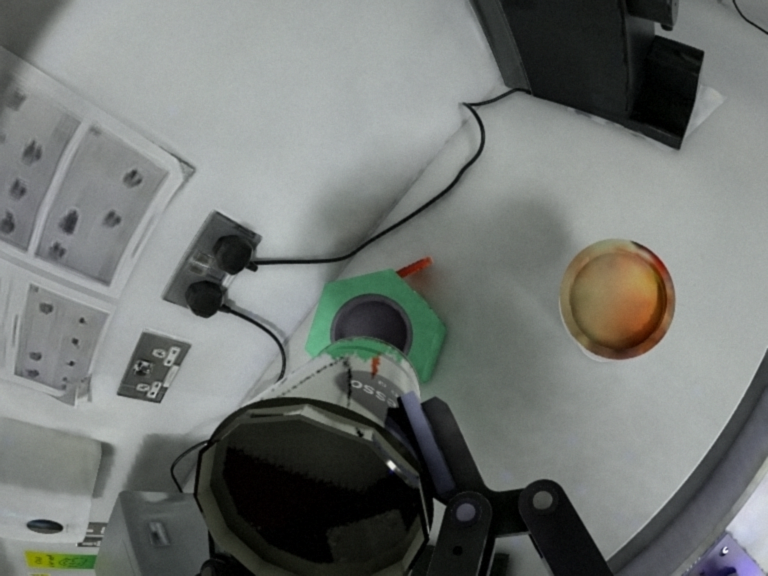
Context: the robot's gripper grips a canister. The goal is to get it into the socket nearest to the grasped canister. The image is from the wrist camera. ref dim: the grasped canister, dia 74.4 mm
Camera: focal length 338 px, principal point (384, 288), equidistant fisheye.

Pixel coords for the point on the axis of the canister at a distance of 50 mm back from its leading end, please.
(348, 422)
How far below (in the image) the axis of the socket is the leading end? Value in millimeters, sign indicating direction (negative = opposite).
+34.1
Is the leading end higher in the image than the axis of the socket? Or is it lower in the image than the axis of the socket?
Lower
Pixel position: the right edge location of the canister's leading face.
(420, 394)
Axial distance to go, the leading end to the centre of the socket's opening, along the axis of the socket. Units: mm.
Unclear when looking along the axis: probably 138 to 175 mm. A look from the side would help.
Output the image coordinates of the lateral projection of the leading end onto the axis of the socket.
(355, 340)
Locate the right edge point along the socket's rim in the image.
(408, 334)
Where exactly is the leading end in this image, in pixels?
(361, 393)
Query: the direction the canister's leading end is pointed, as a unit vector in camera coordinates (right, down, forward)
[0.06, 0.01, 1.00]
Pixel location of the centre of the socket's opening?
(371, 335)
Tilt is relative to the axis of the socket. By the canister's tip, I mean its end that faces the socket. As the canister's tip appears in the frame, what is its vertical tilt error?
Tip tilted up
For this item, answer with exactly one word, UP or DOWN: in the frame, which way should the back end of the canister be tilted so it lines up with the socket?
UP
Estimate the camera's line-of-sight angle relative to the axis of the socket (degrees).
4.1°
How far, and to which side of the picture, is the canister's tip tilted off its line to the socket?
2.0° to the right
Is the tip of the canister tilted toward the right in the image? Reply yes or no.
yes
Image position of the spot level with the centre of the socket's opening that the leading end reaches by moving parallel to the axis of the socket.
(374, 367)
